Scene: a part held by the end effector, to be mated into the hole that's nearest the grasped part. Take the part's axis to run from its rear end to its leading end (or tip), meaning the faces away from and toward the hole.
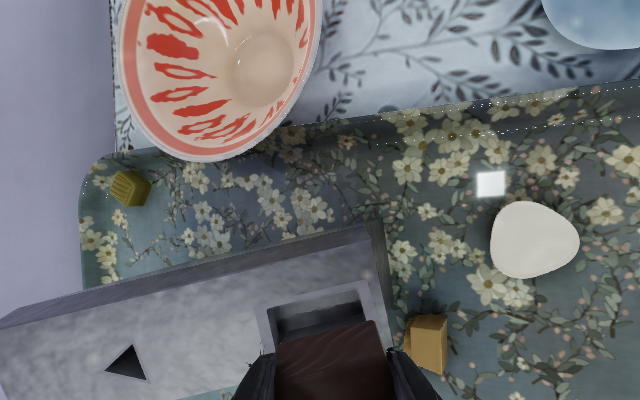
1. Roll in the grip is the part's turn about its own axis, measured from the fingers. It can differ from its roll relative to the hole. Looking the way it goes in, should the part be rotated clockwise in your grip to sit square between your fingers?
Yes
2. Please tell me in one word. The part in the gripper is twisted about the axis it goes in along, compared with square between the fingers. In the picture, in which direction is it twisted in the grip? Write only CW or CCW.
CCW
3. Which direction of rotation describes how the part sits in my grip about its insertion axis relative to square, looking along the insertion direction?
Counterclockwise
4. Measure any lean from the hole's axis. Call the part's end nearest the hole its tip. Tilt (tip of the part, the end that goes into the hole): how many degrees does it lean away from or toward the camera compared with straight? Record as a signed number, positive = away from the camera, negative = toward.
3°
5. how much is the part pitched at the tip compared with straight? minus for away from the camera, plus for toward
-3°
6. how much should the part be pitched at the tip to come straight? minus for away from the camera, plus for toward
+3°
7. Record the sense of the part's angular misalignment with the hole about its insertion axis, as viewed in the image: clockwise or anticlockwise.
anticlockwise
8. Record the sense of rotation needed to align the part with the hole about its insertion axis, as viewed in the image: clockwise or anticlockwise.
clockwise
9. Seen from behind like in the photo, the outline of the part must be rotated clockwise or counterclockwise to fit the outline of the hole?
clockwise
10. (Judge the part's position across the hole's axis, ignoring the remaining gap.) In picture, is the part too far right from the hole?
Yes
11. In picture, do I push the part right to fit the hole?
No
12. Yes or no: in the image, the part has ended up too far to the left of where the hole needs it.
No
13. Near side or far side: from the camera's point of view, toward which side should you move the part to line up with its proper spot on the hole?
Far side
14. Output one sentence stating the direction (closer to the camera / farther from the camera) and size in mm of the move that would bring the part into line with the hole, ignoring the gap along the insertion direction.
Move it 3.0 mm farther from the camera.
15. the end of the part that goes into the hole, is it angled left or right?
right
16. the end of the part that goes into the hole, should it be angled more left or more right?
left
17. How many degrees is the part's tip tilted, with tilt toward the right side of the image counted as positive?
3°
